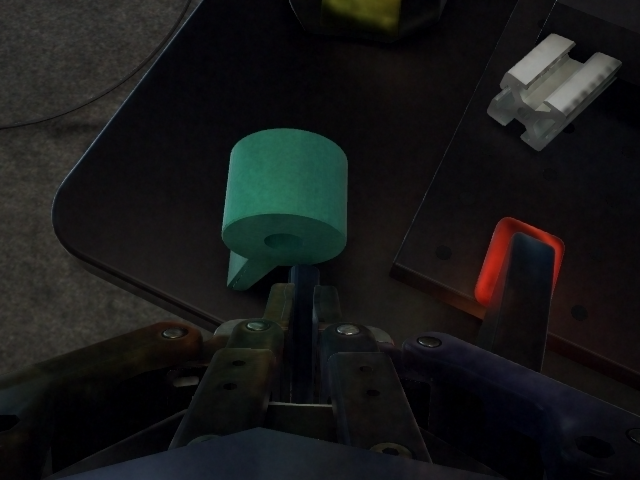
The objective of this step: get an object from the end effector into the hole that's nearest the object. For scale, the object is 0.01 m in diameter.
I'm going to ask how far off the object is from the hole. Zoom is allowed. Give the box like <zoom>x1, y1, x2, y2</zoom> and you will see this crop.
<zoom>180, 170, 360, 350</zoom>
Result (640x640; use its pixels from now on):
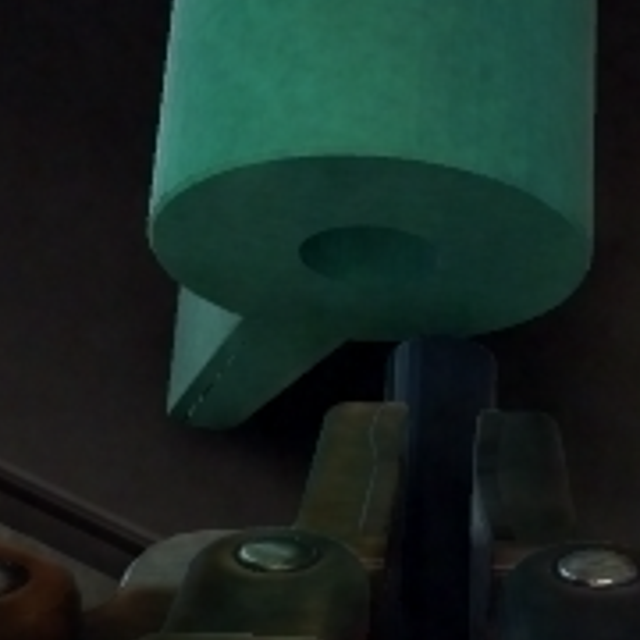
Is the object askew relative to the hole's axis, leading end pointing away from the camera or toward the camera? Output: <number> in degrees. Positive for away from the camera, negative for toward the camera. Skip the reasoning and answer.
5.9
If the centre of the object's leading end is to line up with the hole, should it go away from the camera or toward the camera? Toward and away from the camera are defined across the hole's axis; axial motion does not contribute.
toward
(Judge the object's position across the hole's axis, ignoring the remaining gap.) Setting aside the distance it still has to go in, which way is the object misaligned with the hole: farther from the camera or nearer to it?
Farther
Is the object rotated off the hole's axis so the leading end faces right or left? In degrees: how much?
left, 0.6°
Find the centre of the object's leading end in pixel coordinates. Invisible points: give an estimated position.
(441, 358)
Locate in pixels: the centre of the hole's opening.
(370, 256)
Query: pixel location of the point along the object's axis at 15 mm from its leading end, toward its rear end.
(436, 508)
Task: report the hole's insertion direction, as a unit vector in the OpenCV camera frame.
[0.03, -0.90, 0.43]
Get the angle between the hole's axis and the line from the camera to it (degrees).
65.0°
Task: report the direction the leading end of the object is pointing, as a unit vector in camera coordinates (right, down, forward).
[0.02, -0.85, 0.52]
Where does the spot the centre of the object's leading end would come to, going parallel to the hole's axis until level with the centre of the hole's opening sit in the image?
(442, 330)
